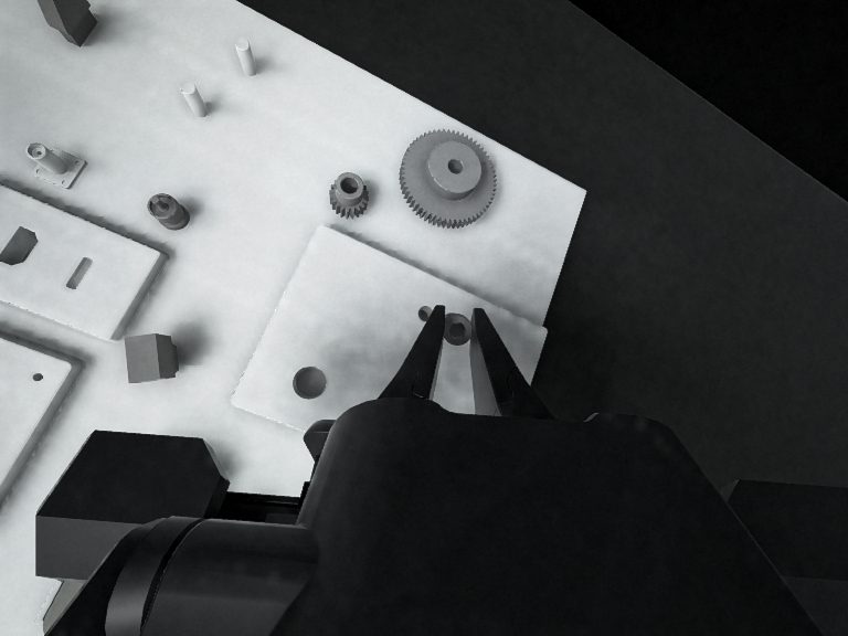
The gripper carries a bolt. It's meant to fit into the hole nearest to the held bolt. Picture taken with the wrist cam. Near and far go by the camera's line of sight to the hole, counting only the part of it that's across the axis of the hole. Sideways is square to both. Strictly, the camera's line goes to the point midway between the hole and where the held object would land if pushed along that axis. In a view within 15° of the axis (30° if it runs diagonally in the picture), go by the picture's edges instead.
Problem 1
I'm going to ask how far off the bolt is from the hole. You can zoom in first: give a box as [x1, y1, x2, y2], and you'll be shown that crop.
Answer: [390, 250, 510, 370]
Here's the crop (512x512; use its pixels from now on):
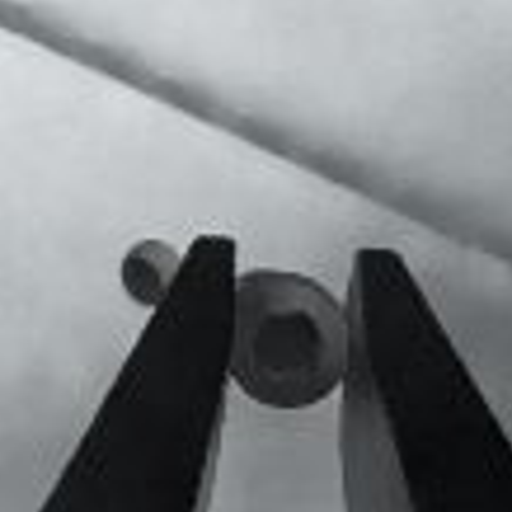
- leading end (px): (261, 301)
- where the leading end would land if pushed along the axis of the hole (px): (195, 329)

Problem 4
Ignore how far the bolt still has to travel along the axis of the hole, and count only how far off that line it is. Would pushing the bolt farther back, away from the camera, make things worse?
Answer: Yes

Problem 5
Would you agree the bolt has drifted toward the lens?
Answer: No

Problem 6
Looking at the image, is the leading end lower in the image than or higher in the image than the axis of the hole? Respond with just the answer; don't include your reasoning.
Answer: lower

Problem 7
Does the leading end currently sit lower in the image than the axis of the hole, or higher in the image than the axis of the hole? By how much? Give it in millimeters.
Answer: lower, 9.3 mm
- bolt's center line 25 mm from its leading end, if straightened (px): (334, 270)

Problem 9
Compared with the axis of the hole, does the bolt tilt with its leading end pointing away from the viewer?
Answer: yes

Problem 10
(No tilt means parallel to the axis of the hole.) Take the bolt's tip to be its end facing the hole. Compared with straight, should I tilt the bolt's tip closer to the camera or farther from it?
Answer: Closer to the camera.
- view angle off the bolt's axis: 11°
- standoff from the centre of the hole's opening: 30.4 mm
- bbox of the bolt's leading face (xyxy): [227, 266, 296, 335]
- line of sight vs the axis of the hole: 16°
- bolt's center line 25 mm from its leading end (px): (286, 340)
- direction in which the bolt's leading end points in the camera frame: [-0.02, -0.15, 0.99]
